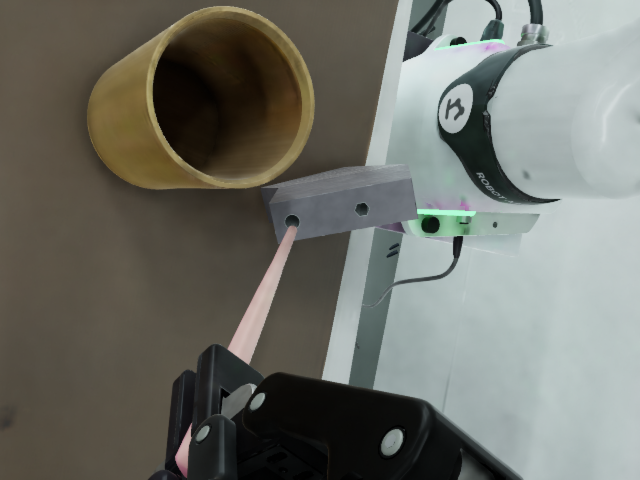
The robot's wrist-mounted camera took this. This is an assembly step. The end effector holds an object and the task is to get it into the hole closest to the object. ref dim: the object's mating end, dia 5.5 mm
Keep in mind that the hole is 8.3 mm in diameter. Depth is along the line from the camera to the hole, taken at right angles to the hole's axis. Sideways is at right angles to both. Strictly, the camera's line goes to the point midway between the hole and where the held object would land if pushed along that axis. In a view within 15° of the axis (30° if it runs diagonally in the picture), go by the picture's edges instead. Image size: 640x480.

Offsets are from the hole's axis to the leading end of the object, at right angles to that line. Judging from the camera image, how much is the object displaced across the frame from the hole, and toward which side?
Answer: 2 mm toward the right
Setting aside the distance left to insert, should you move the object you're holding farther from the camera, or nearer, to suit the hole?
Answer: Farther
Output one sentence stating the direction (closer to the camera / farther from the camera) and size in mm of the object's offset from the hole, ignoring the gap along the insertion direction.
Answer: The object is 3 mm closer to the camera.
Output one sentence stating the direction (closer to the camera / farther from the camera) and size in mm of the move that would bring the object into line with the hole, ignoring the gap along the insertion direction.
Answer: Move it 3 mm farther from the camera.
